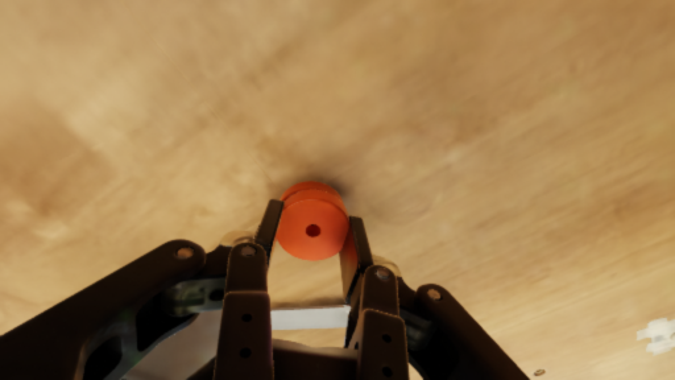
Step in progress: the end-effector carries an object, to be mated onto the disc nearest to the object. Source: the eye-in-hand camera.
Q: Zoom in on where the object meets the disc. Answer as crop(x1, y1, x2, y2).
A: crop(200, 140, 360, 300)
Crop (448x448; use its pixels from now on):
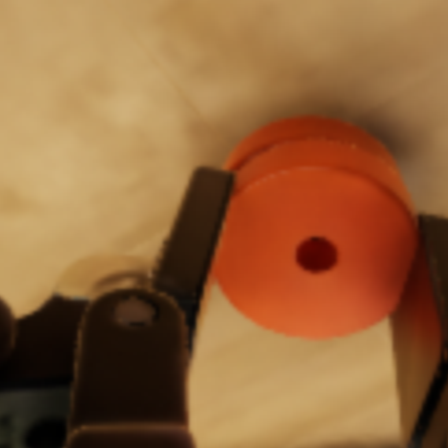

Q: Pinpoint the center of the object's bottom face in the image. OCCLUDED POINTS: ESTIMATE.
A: (318, 226)

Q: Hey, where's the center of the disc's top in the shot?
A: (309, 225)

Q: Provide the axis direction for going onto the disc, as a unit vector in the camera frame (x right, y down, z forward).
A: [-0.03, -0.47, 0.88]

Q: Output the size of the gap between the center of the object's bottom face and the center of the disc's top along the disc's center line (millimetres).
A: 2.5 mm

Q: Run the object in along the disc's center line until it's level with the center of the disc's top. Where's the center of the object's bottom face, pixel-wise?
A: (318, 218)

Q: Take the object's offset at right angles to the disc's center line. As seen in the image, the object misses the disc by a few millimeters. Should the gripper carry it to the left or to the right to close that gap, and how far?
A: To the left, 1.6 mm

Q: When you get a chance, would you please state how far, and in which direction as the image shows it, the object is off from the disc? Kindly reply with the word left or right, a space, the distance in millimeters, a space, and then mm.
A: right 1.6 mm

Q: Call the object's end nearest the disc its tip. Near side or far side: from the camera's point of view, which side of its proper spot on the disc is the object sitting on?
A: Near side

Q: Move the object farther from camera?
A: Yes
